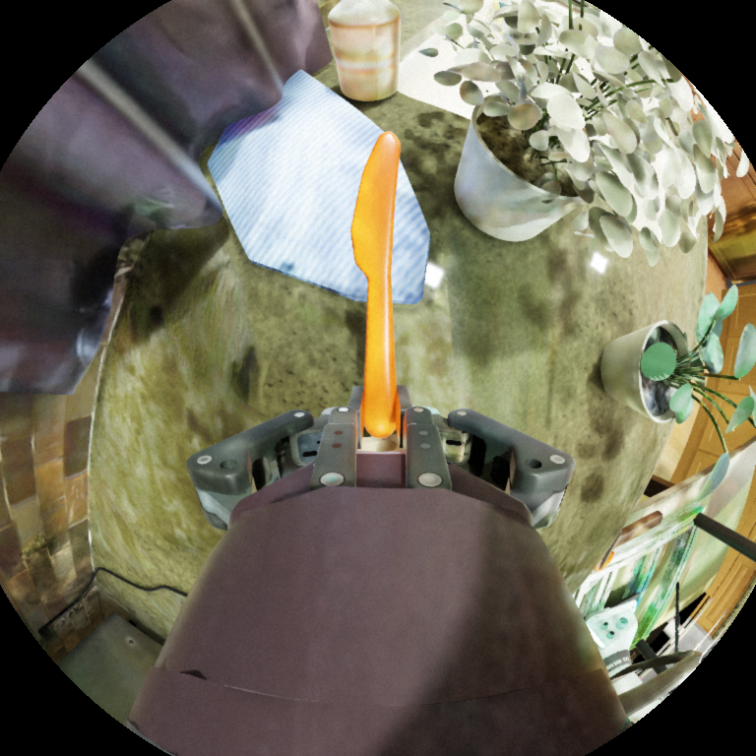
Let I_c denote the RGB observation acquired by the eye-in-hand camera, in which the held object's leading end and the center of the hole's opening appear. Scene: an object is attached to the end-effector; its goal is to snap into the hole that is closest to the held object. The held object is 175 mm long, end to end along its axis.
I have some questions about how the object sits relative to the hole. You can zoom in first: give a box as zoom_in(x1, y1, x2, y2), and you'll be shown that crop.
zoom_in(290, 270, 480, 460)
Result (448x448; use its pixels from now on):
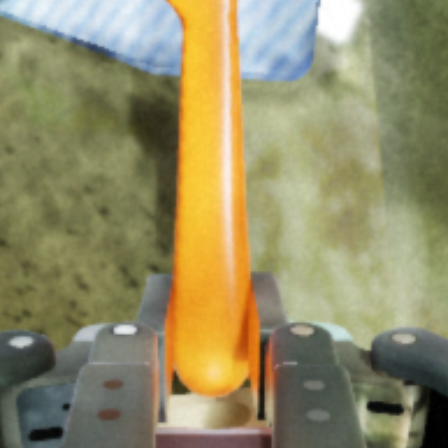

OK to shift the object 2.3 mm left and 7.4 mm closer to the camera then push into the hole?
No. Tilt the object's back end 5.0 degrees left and 2.2 degrees farther from the camera, pivoting on its leading end. Then make that move, and push it straight in.

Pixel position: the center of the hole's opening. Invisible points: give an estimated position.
x=208, y=417

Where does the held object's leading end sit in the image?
x=213, y=394

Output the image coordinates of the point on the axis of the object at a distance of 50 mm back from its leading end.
x=207, y=215

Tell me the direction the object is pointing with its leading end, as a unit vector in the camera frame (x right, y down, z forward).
[0.03, 0.92, 0.40]

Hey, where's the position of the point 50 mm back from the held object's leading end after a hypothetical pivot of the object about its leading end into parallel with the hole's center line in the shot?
x=188, y=215

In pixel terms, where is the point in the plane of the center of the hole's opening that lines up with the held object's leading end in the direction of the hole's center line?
x=214, y=400

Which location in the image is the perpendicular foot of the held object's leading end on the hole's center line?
x=207, y=411

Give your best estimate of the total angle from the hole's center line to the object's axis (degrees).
5.4 degrees
